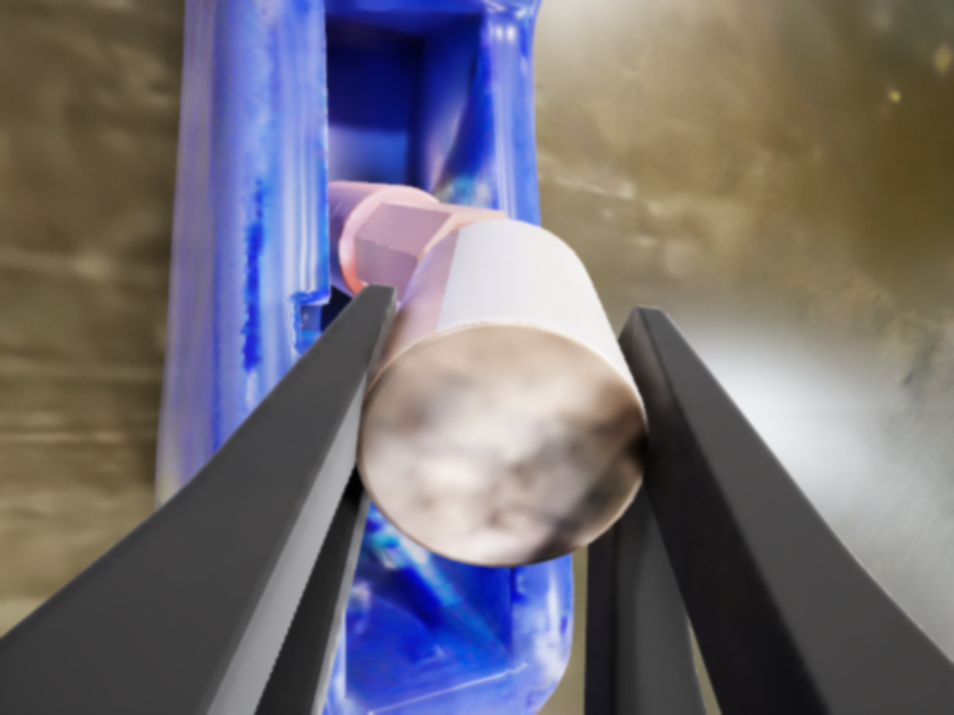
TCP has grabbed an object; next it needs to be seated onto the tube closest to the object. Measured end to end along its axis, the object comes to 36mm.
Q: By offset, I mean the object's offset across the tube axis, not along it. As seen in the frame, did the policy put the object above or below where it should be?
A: Below
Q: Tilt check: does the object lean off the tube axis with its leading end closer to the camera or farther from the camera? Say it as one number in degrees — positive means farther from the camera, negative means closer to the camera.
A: 24
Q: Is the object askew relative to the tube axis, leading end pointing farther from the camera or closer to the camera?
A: Farther
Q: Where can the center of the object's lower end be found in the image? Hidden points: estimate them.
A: (499, 311)
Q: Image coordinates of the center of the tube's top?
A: (478, 278)
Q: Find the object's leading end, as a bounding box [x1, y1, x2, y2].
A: [407, 218, 593, 393]
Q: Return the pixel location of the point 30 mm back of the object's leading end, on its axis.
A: (500, 423)
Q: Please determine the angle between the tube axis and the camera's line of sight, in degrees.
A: 29°
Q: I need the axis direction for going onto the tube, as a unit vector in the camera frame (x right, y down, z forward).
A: [-0.45, -0.26, 0.85]
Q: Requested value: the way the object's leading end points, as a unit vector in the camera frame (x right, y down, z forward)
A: [0.03, -0.42, 0.90]
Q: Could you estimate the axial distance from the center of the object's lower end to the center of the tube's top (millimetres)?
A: 8.2 mm
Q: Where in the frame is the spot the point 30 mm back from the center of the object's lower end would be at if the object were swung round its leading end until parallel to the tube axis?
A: (647, 371)
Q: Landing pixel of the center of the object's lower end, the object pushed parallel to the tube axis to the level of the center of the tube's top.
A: (473, 300)
